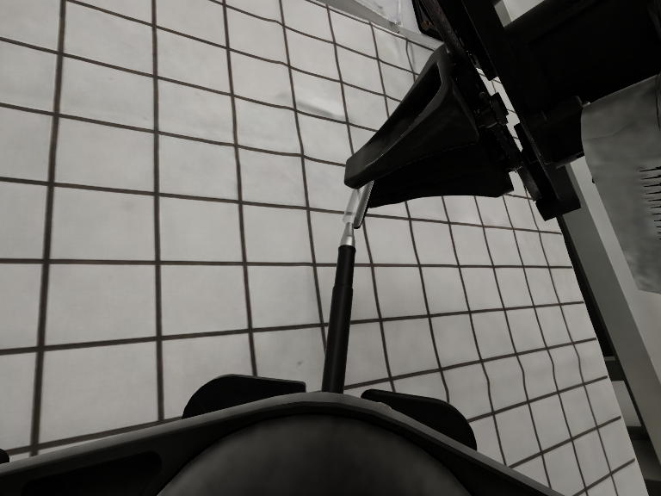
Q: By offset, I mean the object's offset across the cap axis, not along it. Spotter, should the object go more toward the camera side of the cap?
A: No

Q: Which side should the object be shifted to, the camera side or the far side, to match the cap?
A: The far side, 3 mm.

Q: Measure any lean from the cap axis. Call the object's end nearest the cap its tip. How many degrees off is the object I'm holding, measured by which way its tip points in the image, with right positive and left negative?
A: -10°

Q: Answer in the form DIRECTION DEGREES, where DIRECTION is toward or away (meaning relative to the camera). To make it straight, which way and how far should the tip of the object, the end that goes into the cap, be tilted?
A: toward 3

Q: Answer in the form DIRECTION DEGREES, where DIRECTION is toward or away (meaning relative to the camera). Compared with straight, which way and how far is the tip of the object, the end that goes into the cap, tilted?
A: away 3

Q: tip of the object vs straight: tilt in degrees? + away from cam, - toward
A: +3°
